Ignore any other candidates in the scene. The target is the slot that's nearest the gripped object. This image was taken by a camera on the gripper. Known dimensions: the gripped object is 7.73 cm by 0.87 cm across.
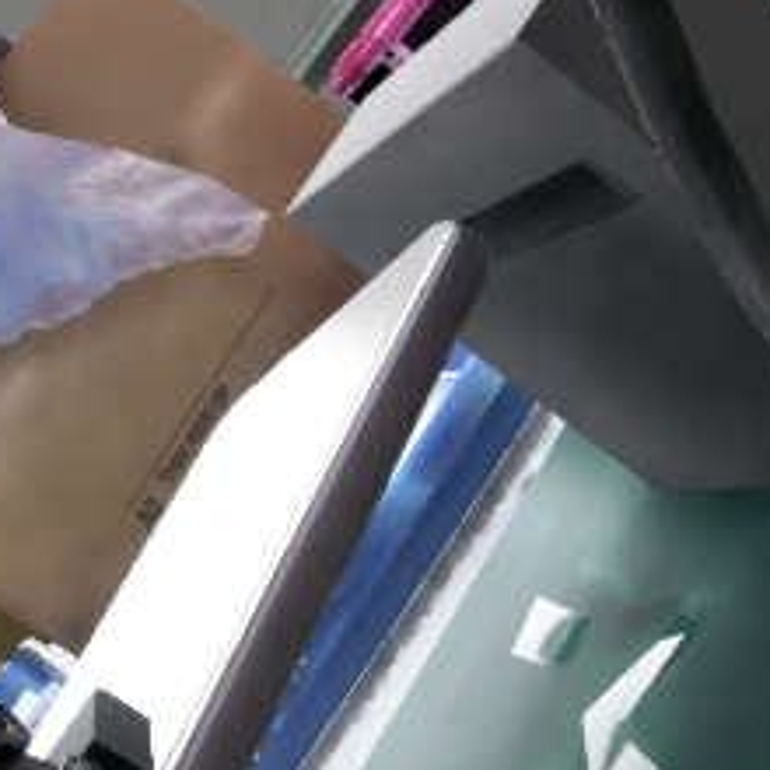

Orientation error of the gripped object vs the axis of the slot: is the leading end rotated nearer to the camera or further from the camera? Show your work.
If it were straight, the gripped object would be seen about 74° from end-on
It's seen about 50° from end-on
Its tail end leans 74 - 50 = 24° nearer to the camera, so its leading end points further from the camera
Final answer: Further
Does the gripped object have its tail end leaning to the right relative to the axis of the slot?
Yes
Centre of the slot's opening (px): (496,232)
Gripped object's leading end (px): (350,332)
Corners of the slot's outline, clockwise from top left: (395,255), (581,161), (633,203), (435,284)
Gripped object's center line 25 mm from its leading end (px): (288,445)
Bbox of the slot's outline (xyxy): [395, 161, 633, 284]
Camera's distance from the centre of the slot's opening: 22.5 cm
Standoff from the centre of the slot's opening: 29.3 mm
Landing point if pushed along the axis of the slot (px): (442,190)
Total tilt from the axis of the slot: 25°
